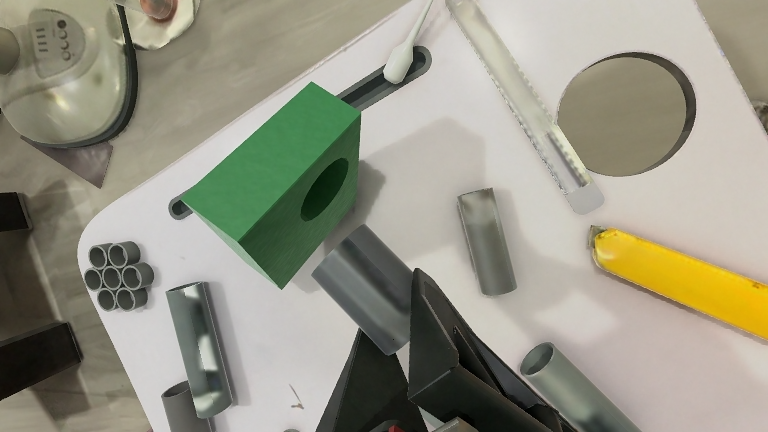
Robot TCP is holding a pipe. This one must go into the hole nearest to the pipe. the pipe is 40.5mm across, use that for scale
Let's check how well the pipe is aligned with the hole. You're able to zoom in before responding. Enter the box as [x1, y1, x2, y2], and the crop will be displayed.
[120, 42, 510, 432]
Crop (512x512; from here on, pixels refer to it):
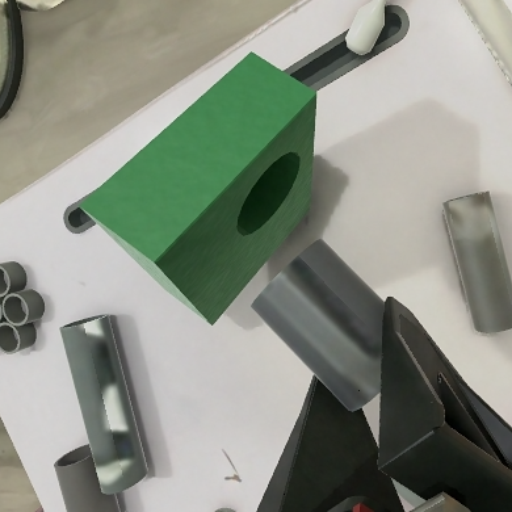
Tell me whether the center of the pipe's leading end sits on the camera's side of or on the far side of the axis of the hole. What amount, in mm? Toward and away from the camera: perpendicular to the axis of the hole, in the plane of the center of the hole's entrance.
camera's side, 17.1 mm
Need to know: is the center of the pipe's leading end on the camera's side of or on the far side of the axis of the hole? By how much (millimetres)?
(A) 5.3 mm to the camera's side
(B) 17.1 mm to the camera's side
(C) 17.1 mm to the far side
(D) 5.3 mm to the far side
B
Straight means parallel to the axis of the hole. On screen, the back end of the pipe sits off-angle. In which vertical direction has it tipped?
Down
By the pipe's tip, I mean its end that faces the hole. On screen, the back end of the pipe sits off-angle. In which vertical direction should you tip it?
Up
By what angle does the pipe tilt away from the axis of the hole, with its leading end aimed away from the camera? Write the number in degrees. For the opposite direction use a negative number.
-5
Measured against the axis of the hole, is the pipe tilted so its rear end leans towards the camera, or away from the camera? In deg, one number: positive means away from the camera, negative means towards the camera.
5
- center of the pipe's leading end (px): (287, 272)
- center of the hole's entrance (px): (270, 194)
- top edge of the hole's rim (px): (299, 154)
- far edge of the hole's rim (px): (280, 205)
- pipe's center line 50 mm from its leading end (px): (372, 359)
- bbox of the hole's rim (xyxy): [237, 152, 300, 235]
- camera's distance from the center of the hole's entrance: 21.1 cm
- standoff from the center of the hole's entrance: 32.0 mm
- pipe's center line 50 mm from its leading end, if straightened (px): (386, 344)
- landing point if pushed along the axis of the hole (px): (227, 230)
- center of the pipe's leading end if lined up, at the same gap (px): (325, 232)
